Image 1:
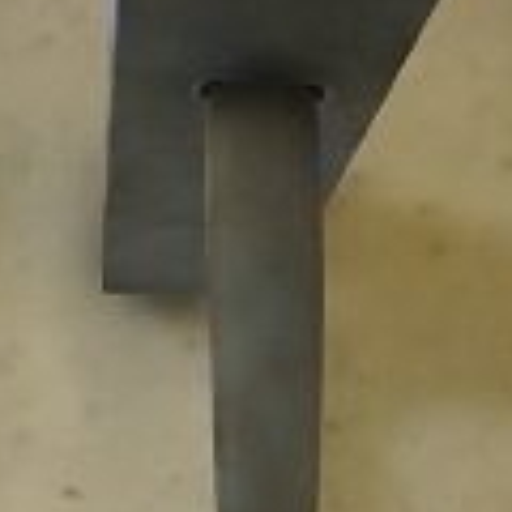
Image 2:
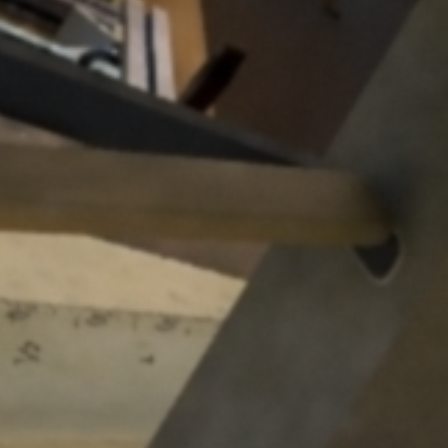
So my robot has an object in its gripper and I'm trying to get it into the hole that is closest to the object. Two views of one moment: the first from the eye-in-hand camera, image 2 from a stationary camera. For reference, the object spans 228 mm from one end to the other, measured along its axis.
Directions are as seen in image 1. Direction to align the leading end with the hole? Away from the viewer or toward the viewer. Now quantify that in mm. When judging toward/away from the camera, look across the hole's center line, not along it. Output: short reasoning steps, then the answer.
Image 1: leading end at [261, 82], hole at [262, 92]
Image 2: leading end at [378, 209], hole at [368, 234]
Let g be the gap along the axis, d the offset away from image 1's camera, and s the offset to the right in image 1
s ≈ -0.1 mm
In image 1 it looks -1.4 mm out along the axis: 0.92 g + 0.39 d = -1.4
In image 2 it looks -3.8 mm across the axis (down is positive): 0.94 d + 0.34 s = -3.8
Solving: g = 0.2 mm, d = -4.0 mm
Answer: 4.0 mm away
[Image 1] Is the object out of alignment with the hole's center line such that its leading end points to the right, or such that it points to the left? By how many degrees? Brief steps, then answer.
Leading end at [261, 82]
30 mm back along its center line: [265, 314]
If it were straight, that would be at [266, 308]
The difference has a component of 1.1 px to the left
At about 8.06 px/mm, that's 1.1 / 8.06 = 0.1 mm
Its back end leans asin(0.1 / 30) = 0° that way
Answer: 0 degrees
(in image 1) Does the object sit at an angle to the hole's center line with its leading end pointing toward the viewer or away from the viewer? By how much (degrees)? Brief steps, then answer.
If it were straight, the object would be seen about 66° from end-on
It's seen about 76° from end-on
Its back end leans 76 - 66 = 10° away from the viewer, so its leading end points toward the viewer
Answer: 10 degrees toward
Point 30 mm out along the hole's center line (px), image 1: [267, 314]
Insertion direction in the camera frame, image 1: [0.02, -0.99, 0.15]
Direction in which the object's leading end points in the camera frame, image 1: [0.00, -1.00, -0.01]
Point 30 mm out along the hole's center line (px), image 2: [177, 190]
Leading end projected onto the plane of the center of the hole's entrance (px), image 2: [379, 210]
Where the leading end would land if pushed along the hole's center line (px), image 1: [261, 80]
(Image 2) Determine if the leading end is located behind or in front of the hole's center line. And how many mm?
1.2 mm in front
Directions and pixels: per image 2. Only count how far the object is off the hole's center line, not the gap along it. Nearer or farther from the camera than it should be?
nearer
